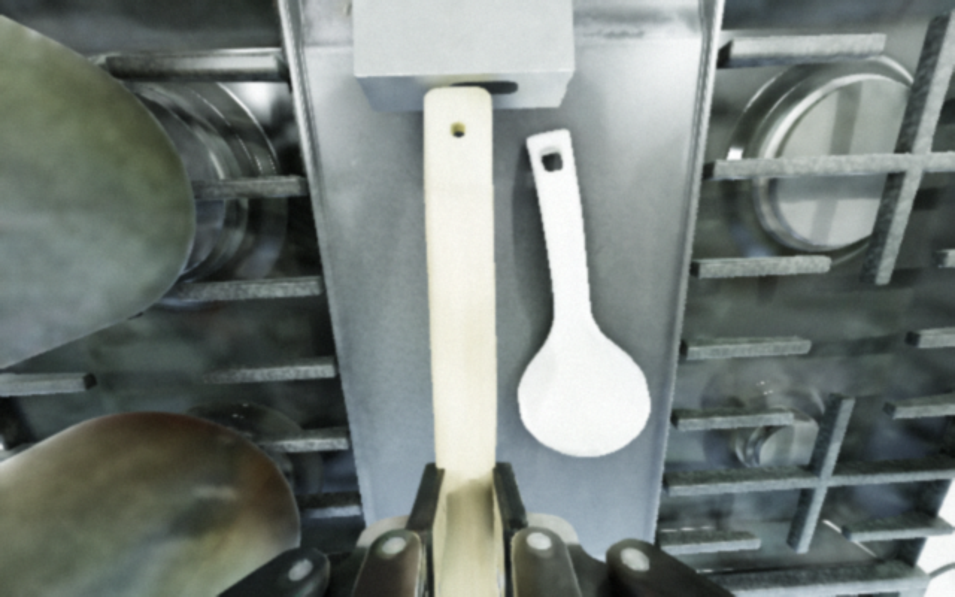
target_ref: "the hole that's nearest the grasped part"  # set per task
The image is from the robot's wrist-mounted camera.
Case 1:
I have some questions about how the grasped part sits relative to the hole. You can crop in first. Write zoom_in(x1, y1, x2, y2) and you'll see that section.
zoom_in(290, 10, 620, 340)
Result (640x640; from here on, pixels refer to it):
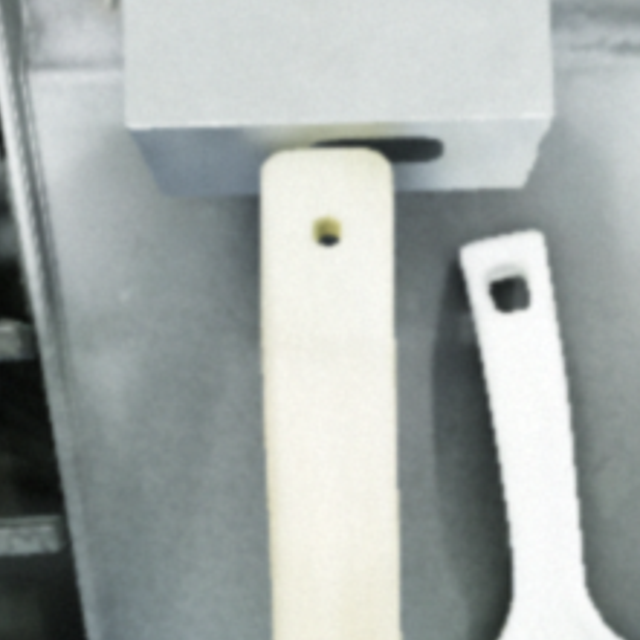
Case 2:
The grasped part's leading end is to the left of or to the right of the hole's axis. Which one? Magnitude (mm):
10.2 mm left
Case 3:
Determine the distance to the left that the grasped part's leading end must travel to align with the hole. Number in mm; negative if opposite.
-10.2
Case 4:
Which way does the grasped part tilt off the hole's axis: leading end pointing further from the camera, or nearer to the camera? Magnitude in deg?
5° further
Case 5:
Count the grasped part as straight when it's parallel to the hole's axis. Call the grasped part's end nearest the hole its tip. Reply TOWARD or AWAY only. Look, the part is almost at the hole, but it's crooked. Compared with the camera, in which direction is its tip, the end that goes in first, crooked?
AWAY
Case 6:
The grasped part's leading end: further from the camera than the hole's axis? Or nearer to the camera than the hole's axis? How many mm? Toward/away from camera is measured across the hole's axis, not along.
1.1 mm nearer
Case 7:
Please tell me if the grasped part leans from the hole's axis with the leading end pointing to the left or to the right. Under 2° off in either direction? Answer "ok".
ok
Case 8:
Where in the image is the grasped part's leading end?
[325, 158]
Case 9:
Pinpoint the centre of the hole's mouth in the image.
[376, 151]
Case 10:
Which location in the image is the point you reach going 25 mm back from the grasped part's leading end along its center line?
[329, 275]
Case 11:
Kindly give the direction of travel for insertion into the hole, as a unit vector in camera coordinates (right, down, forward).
[-0.04, -1.00, 0.03]
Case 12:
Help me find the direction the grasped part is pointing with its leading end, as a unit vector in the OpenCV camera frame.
[-0.04, -0.99, 0.12]
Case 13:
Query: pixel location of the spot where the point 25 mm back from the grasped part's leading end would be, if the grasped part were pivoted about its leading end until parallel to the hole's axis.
[330, 280]
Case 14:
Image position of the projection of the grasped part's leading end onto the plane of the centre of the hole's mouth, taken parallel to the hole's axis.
[325, 149]
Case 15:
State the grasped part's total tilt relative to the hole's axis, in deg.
5
